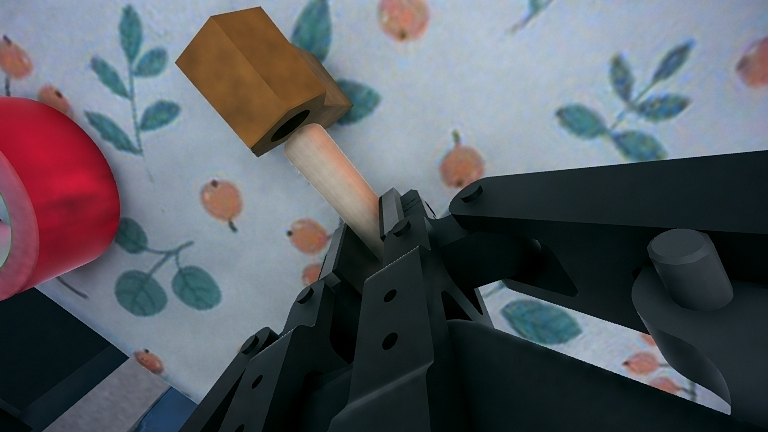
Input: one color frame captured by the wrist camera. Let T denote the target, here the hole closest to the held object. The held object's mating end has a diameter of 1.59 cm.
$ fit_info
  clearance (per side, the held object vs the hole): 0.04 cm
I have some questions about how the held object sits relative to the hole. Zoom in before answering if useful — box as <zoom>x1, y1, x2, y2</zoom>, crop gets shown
<zoom>220, 70, 390, 240</zoom>
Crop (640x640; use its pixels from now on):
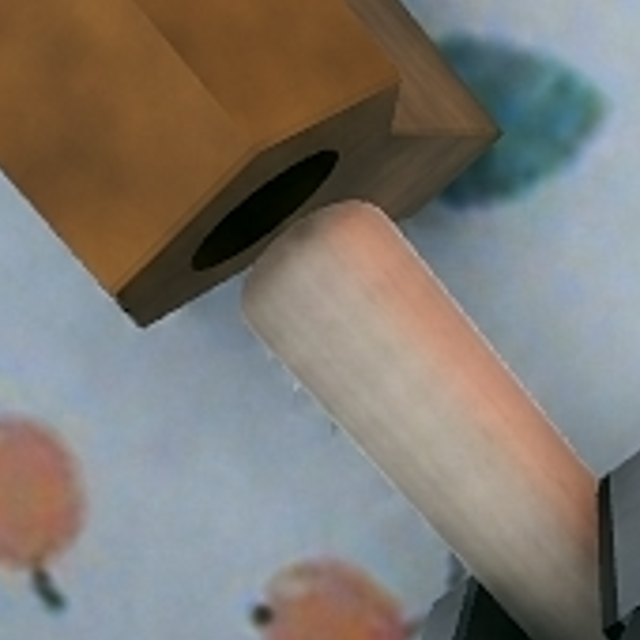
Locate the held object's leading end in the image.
[284, 233]
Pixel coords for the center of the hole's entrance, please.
[265, 211]
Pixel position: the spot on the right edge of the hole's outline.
[338, 152]
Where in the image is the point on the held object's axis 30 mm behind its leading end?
[500, 485]
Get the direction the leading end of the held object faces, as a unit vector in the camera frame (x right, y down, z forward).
[-0.61, -0.73, -0.30]
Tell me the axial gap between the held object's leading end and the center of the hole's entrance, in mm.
2.8 mm
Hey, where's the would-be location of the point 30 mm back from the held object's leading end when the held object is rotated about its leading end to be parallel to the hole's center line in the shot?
[500, 492]
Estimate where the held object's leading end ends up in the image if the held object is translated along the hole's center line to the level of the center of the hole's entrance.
[263, 207]
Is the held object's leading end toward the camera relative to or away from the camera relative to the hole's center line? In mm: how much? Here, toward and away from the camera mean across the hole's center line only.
toward, 1.7 mm
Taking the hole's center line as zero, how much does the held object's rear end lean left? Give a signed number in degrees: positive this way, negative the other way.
-0.8
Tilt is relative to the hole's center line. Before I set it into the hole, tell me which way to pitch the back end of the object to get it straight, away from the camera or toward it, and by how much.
Toward the camera by 7.4°
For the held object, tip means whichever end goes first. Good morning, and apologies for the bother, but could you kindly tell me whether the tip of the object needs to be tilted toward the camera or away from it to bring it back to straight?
Away
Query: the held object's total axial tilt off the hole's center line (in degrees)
7.5 degrees
